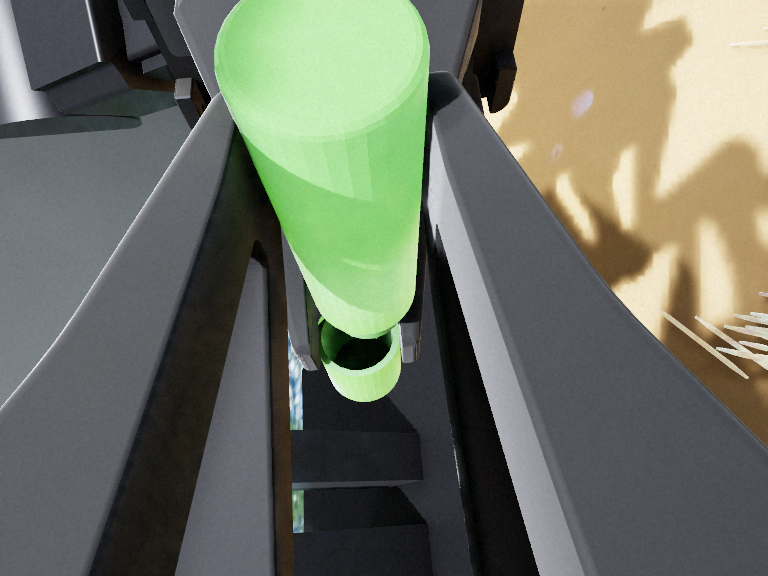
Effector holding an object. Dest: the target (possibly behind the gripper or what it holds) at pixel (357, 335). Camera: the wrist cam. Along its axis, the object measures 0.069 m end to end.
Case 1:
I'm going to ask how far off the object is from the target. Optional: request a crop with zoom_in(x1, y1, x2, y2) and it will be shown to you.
zoom_in(230, 140, 520, 430)
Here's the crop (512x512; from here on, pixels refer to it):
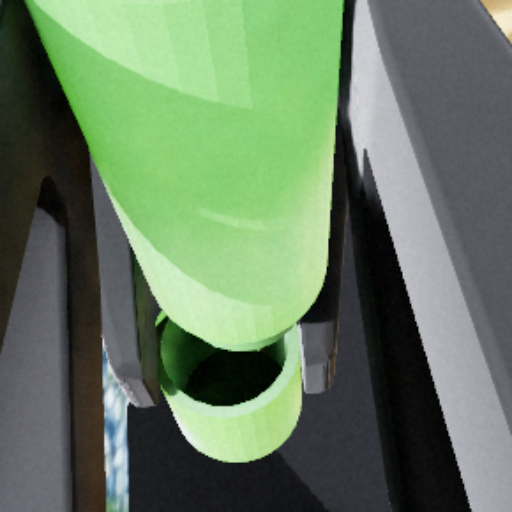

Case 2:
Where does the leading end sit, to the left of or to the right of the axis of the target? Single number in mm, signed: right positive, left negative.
+3.3

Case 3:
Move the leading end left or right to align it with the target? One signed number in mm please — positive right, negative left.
-3.3

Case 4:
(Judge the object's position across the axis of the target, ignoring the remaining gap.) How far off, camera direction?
1.1 mm too far from the camera.

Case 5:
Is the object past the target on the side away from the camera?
Yes

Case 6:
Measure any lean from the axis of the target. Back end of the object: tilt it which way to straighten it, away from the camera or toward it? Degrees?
Away from the camera, 4°

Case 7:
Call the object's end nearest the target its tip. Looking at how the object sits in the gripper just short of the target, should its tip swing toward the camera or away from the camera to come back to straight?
Its tip should swing 4° toward the camera.

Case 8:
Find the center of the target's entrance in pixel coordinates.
(224, 344)

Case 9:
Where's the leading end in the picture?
(242, 289)

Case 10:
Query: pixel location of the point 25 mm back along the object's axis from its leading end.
(225, 197)

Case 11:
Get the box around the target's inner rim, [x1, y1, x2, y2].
[161, 286, 287, 405]

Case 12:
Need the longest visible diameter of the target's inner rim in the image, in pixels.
129

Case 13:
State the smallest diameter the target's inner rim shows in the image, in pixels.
119

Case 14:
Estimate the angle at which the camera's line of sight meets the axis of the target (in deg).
21

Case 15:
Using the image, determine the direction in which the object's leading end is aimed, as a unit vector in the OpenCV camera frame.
[0.03, 0.36, 0.93]

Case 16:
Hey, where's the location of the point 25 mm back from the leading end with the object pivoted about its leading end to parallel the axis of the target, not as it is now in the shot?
(224, 180)

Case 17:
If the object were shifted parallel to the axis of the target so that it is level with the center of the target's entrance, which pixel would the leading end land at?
(248, 330)
